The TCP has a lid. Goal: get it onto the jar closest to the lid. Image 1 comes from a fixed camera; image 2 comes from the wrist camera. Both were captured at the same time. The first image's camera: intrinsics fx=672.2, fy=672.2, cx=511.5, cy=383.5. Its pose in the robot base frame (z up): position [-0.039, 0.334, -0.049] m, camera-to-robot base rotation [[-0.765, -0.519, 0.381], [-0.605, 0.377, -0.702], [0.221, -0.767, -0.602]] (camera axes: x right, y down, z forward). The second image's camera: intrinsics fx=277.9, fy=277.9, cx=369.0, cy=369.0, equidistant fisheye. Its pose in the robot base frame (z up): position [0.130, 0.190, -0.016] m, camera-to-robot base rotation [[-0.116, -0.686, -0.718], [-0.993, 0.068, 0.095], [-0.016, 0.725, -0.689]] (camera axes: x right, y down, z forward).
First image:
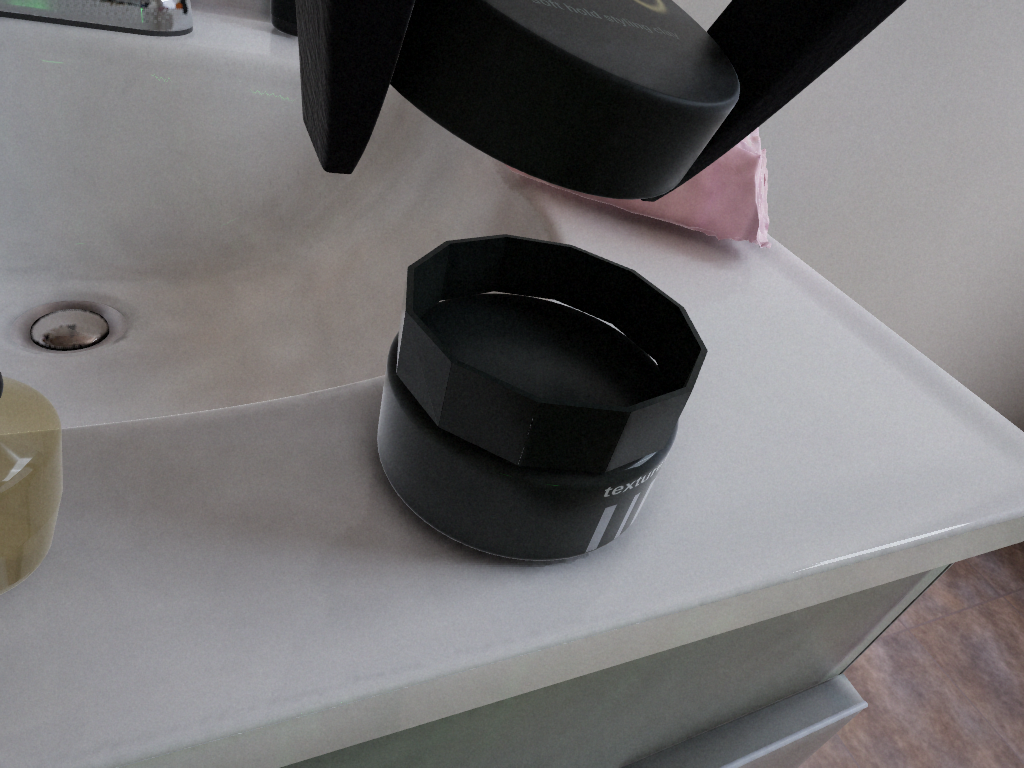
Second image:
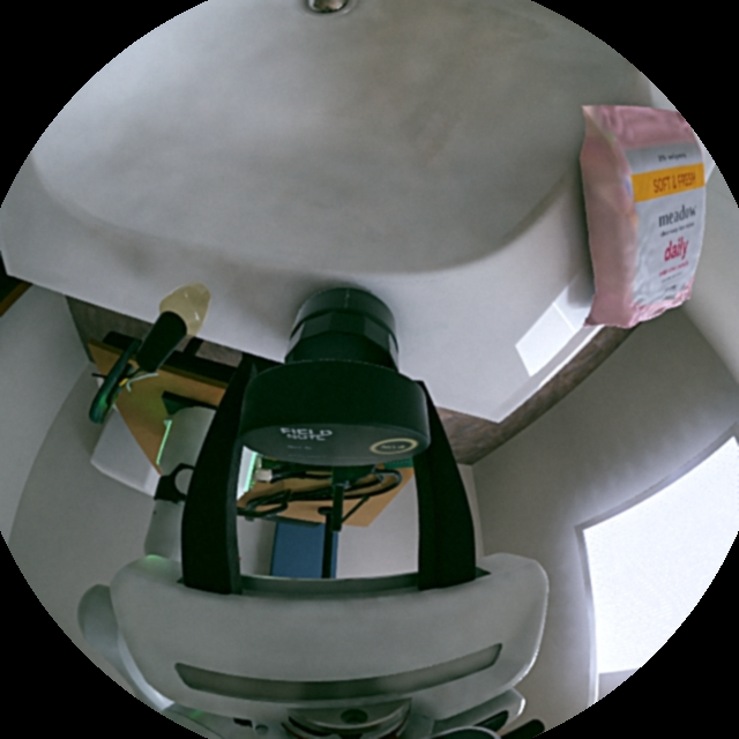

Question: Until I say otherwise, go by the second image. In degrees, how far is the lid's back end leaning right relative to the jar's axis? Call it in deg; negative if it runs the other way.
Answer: 5

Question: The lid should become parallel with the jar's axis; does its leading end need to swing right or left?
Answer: Right

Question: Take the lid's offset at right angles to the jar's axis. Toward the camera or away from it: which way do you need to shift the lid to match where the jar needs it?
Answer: Away

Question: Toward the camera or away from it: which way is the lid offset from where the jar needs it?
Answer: Toward

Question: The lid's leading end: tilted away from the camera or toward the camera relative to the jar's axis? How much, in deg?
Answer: Toward, 14 deg

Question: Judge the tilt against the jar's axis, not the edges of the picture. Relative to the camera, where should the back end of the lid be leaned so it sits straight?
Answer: Toward the camera
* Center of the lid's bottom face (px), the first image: [526, 81]
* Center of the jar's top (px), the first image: [557, 308]
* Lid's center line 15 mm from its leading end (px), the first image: [561, 6]
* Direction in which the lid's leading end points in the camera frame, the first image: [-0.42, 0.61, 0.67]
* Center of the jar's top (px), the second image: [340, 376]
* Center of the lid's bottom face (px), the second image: [334, 404]
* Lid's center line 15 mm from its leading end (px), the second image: [333, 440]
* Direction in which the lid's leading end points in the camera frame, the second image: [-0.03, -0.88, 0.48]
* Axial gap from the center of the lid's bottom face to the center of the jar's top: 38.0 mm
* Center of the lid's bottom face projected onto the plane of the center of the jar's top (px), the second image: [342, 342]
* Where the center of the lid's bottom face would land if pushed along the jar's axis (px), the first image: [488, 250]
